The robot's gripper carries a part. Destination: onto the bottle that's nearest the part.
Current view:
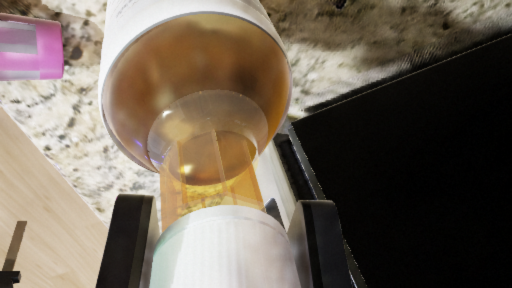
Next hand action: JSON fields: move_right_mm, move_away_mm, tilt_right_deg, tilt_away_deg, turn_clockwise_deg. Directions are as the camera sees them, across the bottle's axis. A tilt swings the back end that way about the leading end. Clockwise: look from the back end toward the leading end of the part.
{"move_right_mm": 0.0, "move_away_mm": 0.1, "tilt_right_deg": 4, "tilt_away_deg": 7, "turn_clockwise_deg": 0}
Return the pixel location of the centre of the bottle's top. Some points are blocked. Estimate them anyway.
[218, 229]
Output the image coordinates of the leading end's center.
[222, 256]
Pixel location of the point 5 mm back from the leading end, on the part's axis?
[224, 274]
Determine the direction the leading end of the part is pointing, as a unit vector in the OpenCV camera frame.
[-0.14, -0.56, 0.82]
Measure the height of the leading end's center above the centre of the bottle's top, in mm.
7.4
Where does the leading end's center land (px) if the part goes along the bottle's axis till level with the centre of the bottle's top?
[218, 229]
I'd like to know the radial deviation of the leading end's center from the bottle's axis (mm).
0.1
